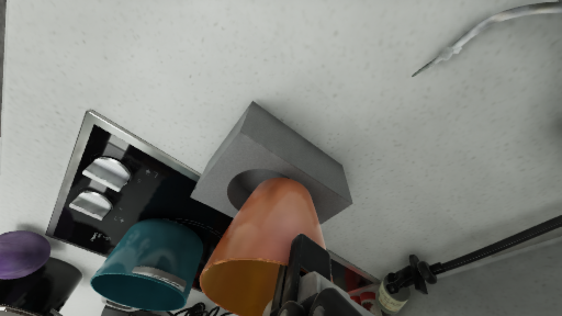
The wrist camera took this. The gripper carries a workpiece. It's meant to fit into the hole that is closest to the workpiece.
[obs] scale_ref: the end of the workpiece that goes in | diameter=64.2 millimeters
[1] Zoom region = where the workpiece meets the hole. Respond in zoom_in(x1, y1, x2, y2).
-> zoom_in(180, 126, 370, 316)
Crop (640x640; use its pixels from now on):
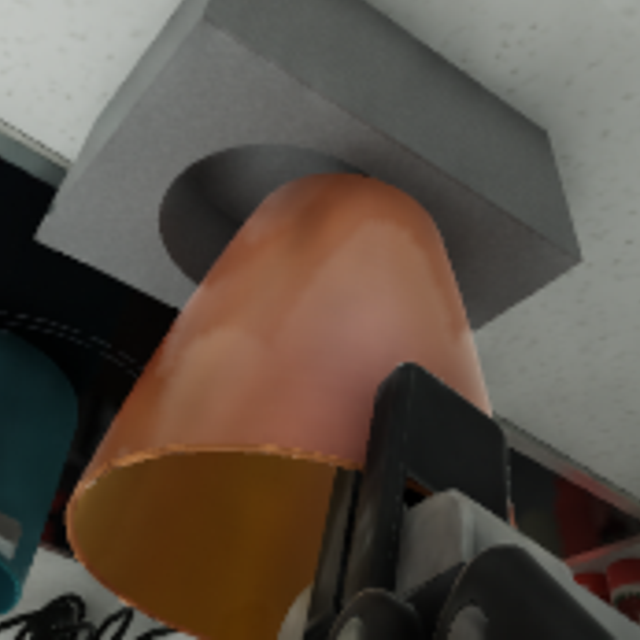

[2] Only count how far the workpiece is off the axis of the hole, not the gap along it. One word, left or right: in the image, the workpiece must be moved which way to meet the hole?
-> left

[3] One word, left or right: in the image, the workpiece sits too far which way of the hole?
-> right

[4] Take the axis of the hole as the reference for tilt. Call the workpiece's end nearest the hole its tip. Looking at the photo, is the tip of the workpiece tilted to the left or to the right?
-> To the right.

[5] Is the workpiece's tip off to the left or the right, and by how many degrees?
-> The right, 5°

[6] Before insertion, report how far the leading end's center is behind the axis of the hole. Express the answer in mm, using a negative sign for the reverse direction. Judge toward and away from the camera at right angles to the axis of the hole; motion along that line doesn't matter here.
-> -3.0

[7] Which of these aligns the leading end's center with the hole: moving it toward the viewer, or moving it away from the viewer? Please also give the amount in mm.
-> away, 3.0 mm

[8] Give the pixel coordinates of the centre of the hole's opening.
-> [281, 238]

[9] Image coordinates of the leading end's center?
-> [345, 244]

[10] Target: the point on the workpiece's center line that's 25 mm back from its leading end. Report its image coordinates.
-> [332, 322]

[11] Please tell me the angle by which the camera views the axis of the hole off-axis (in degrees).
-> 48 degrees

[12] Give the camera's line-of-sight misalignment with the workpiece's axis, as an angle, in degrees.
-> 46 degrees

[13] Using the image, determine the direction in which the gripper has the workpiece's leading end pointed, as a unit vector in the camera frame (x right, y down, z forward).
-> [0.13, -0.57, 0.81]

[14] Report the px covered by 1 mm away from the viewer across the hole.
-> 2.6

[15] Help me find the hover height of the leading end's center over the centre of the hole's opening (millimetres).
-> 2.5 mm

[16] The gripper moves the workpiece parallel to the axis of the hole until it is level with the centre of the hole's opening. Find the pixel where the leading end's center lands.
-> [346, 237]
